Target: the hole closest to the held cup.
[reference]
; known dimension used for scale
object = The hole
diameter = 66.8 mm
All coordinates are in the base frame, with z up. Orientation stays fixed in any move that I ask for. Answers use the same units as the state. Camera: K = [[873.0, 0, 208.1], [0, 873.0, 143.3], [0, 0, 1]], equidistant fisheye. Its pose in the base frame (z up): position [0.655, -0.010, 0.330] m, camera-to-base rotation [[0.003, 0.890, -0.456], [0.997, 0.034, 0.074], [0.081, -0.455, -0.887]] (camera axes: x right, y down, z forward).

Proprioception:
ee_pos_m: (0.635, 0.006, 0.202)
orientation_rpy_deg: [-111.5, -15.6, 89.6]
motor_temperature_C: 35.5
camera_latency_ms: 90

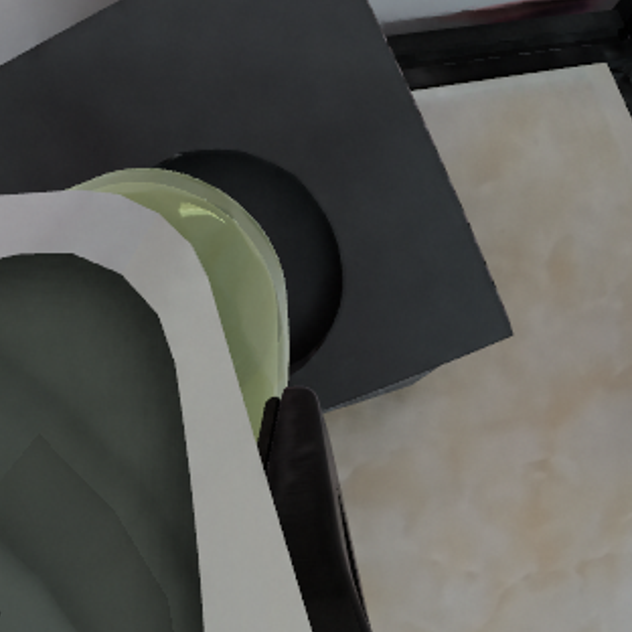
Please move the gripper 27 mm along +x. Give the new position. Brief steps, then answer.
Now at (0.635, 0.006, 0.202)
Move by (0.027, 0.000, 0.000)
x: 0.635 + 0.027 = 0.662
y: 0.006 + 0.000 = 0.006
z: 0.202 + 0.000 = 0.202
Answer: (0.662, 0.006, 0.202)

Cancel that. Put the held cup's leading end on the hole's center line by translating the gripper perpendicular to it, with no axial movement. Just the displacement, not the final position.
(0.002, 0.007, 0.001)

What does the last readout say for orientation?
[-111.5, -15.6, 89.6]
